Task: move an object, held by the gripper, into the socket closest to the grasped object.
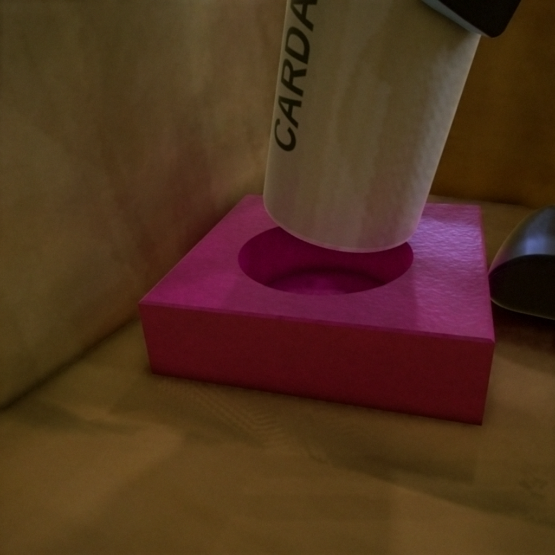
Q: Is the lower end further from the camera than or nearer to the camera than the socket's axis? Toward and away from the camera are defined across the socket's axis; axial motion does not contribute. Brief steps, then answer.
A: Lower end at [339, 210], socket at [324, 252]
Gap along the axis ≈ 9.5 mm
Pushed straight in, it lands at [339, 244]
Its miss has a component of 7.4 px further from the camera
Scale that way ≈ 1.61 px/mm
Offset = 7.4 / 1.61 = 4.6 mm
=> Further

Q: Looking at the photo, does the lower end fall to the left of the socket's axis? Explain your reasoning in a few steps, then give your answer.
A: Lower end at [339, 210], socket at [324, 252]
Gap along the axis ≈ 9.5 mm
Pushed straight in, it lands at [339, 244]
Its miss has a component of 15.0 px to the right
Scale that way ≈ 3.86 px/mm
Offset = 15.0 / 3.86 = 3.9 mm
=> No

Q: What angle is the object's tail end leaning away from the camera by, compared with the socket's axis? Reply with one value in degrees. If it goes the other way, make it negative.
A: -8

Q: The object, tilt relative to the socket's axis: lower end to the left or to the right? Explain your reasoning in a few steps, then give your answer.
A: Lower end at [339, 210]
30 mm back along its center line: [365, 93]
If it were straight, that would be at [339, 87]
The difference has a component of 25.5 px to the right
At about 4.47 px/mm, that's 25.5 / 4.47 = 5.7 mm
Its tail end leans asin(5.7 / 30) = 11° that way, so its lower end points to the left
=> Left
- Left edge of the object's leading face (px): [263, 199]
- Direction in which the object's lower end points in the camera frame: [-0.13, 0.79, 0.60]
